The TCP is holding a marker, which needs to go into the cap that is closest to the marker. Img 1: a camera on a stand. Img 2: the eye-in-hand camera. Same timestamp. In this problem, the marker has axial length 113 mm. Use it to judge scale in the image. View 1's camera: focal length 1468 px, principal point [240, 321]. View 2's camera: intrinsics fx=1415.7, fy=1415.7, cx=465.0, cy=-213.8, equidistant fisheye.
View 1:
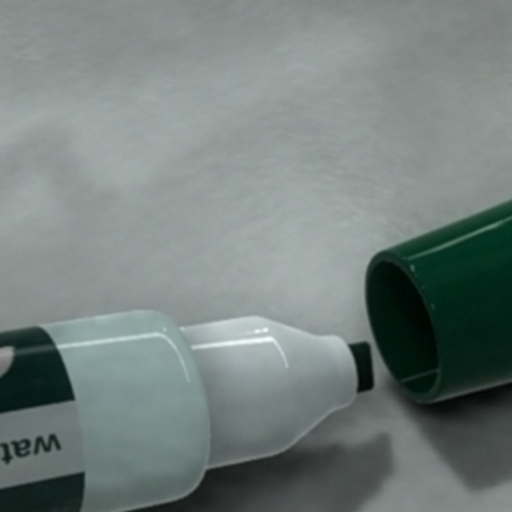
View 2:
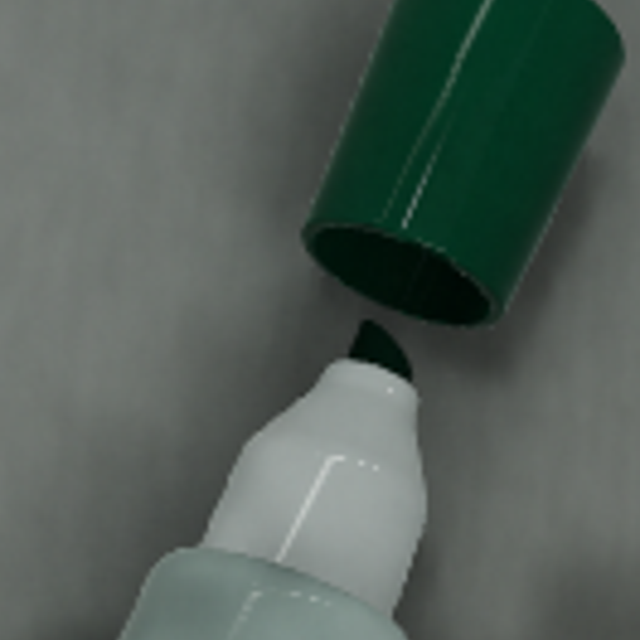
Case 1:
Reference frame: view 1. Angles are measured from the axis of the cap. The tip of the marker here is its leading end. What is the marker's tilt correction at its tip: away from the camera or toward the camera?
The tip needs 6° toward the camera.

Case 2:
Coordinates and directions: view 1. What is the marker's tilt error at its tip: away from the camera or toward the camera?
The tip is off by 6° away from the camera.

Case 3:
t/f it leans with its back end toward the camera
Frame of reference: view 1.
true

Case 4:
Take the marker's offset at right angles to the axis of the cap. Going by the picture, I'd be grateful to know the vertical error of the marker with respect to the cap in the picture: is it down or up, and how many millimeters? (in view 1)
Down, 2.4 mm

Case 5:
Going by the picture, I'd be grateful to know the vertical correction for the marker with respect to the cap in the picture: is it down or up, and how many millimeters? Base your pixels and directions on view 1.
Up, 2.4 mm

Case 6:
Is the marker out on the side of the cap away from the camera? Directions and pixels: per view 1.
Yes

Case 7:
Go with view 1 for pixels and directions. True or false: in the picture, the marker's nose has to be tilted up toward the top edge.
True
